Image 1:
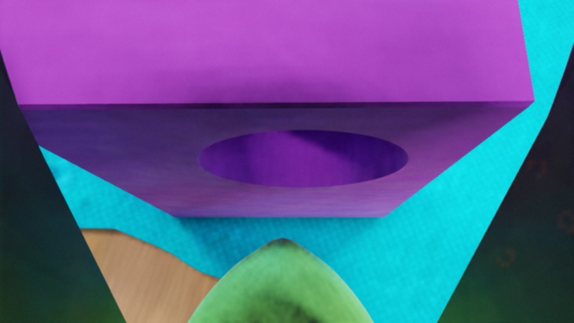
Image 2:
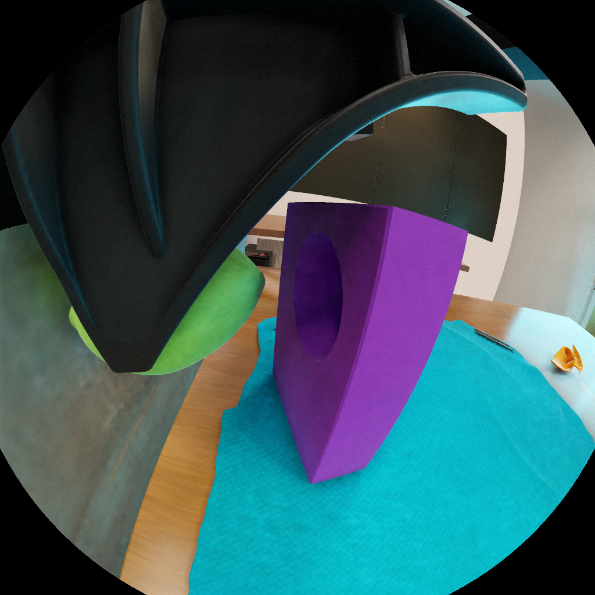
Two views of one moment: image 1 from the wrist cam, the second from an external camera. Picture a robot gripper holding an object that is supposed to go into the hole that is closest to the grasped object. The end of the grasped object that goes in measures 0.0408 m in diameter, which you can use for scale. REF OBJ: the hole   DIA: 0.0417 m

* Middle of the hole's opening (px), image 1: [302, 165]
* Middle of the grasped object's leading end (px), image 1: [282, 237]
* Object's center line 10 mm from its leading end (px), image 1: [282, 293]
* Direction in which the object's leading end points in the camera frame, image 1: [0.01, -1.00, 0.08]
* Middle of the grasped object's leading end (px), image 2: [265, 279]
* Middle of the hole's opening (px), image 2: [312, 295]
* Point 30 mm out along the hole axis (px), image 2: [217, 295]
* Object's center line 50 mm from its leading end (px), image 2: [122, 306]
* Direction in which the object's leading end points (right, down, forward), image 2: [0.96, -0.18, 0.21]
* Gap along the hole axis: 15.0 mm
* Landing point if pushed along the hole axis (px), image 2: [310, 280]
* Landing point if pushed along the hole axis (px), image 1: [283, 159]
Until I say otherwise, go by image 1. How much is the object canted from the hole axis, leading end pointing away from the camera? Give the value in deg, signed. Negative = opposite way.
-11
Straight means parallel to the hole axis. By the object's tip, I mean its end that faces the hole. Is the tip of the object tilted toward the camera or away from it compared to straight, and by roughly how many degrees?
Toward the camera, 11°
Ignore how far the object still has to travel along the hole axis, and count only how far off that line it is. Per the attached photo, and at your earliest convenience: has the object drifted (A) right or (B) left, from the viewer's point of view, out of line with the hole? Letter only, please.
B
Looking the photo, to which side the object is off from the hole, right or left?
Left
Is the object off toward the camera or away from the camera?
toward the camera
